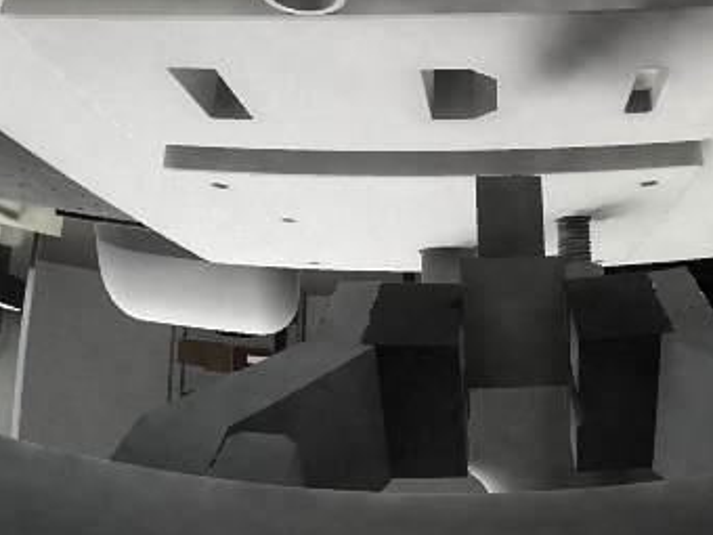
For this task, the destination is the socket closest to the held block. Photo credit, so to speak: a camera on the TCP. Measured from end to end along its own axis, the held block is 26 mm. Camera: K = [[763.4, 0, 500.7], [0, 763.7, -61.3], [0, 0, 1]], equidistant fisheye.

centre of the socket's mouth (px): (461,97)
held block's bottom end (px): (508,182)
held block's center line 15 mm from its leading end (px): (512,294)
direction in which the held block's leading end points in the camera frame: [-0.03, -0.91, 0.42]
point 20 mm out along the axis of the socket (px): (462,233)
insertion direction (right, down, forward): [-0.03, -0.83, 0.56]
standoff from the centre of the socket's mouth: 13.8 mm
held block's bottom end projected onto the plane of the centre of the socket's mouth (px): (505,87)
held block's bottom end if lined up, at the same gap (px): (461,189)
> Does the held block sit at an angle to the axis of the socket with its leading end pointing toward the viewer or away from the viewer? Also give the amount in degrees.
10 deg toward
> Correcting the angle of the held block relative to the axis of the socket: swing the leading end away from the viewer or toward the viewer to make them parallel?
away
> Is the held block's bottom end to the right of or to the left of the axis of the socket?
right
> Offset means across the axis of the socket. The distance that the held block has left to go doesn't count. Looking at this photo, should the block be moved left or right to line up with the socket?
It should be moved left.
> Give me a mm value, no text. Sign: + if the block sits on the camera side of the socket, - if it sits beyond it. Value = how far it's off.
3.2
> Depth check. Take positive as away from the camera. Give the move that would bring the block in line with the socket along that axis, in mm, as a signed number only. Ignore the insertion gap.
+3.2
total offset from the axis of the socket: 7.0 mm
